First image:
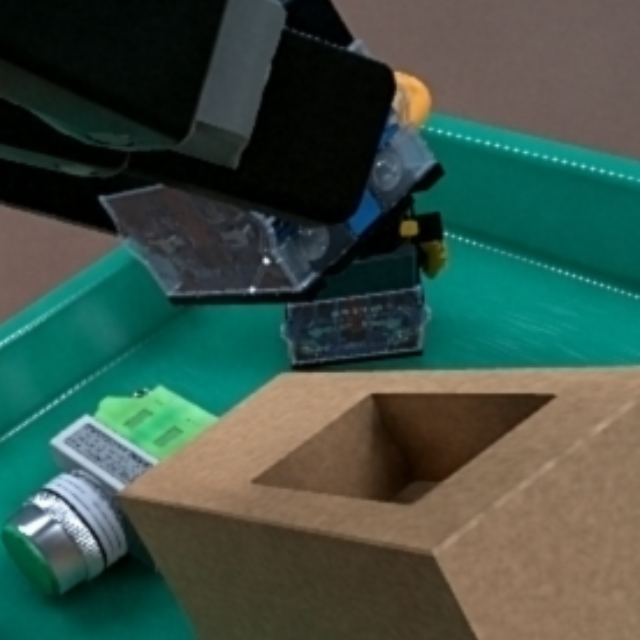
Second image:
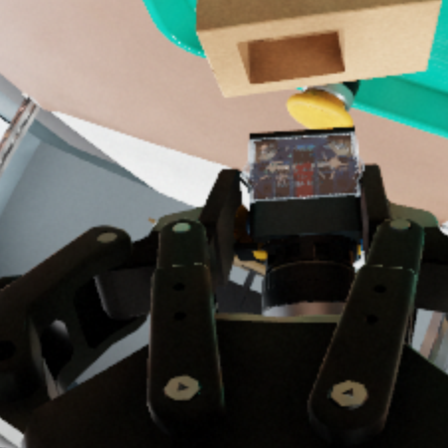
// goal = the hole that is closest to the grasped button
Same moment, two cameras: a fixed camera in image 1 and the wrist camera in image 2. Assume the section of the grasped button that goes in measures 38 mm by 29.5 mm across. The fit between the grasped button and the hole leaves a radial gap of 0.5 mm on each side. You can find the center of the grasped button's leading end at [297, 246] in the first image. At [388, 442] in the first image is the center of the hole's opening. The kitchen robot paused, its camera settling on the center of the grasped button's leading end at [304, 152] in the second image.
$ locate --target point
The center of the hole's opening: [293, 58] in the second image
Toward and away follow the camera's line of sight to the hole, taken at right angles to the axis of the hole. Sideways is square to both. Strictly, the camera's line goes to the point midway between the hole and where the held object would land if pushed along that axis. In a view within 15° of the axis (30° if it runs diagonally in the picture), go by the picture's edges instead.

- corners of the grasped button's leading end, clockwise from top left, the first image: [173, 307], [286, 199], [446, 173], [310, 304]
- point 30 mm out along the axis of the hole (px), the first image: [311, 294]
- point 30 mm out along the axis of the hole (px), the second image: [302, 129]
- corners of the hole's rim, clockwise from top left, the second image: [236, 42], [343, 28], [344, 72], [250, 85]
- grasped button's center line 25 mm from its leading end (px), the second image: [307, 218]
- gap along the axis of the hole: 38 mm
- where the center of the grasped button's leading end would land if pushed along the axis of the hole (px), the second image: [294, 60]
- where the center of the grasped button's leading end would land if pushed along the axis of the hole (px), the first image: [395, 437]
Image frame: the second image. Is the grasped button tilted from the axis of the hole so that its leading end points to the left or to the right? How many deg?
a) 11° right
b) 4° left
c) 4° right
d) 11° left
c
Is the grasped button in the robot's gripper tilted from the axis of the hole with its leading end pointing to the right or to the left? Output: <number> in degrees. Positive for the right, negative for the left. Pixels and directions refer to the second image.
4
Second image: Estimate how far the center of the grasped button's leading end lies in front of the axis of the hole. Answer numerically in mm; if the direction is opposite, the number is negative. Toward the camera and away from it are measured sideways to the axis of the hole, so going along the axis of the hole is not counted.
-2
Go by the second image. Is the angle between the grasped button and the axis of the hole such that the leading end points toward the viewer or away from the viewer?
away
